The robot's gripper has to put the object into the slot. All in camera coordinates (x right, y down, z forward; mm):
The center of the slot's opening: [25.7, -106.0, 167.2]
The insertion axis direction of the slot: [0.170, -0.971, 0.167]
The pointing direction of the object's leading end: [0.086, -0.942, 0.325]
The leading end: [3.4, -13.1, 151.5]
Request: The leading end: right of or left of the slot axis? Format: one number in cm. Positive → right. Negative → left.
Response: -0.59
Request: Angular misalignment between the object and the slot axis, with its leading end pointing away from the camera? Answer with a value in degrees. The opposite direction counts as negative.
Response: 9
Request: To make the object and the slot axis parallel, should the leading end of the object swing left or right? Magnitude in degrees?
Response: 5° right
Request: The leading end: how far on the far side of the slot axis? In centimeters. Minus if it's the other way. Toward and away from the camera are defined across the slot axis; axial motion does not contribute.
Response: 0.02
